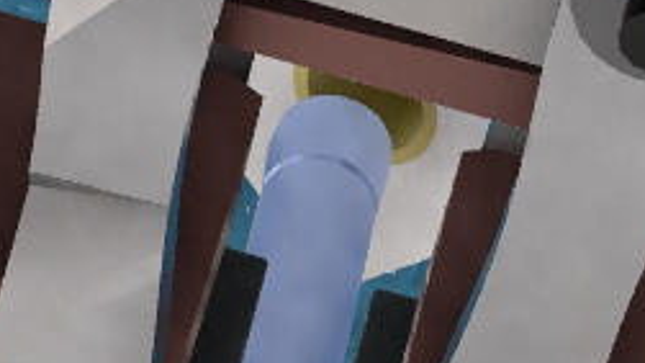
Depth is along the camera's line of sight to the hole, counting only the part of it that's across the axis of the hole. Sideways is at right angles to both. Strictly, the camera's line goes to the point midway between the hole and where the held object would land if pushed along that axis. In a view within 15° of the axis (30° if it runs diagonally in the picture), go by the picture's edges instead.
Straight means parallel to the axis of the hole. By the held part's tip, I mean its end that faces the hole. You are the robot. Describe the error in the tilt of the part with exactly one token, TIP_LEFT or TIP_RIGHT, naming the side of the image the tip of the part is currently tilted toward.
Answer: TIP_LEFT
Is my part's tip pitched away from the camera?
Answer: Yes.
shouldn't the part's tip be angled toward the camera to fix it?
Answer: yes
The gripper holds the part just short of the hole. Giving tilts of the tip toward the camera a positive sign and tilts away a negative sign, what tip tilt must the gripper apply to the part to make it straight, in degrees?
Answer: +14°
